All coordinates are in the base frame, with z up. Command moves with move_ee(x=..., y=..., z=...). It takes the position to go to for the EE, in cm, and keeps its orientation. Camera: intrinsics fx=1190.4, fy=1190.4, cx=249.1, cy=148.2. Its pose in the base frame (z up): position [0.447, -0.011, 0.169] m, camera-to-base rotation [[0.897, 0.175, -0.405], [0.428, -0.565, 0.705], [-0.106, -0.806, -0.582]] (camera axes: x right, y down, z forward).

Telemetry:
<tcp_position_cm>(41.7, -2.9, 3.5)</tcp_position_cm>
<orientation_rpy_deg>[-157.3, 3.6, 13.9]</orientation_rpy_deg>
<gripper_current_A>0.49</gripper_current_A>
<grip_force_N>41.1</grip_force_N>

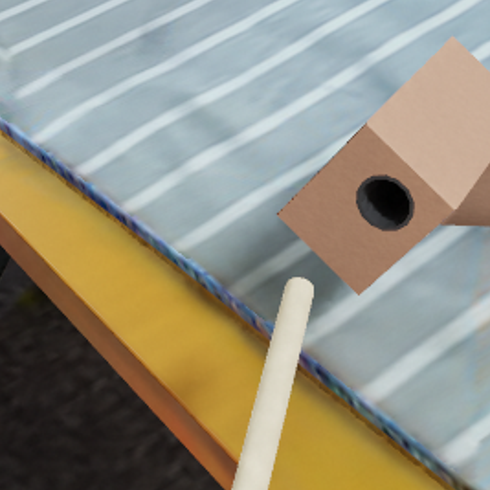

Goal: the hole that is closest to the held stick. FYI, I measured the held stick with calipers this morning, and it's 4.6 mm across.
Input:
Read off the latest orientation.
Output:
[-157.3, 3.6, 13.9]
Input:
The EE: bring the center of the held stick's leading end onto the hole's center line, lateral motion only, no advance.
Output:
move_ee(x=42.4, y=-2.7, z=4.2)
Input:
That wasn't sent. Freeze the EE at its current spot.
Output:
move_ee(x=41.7, y=-2.9, z=3.5)
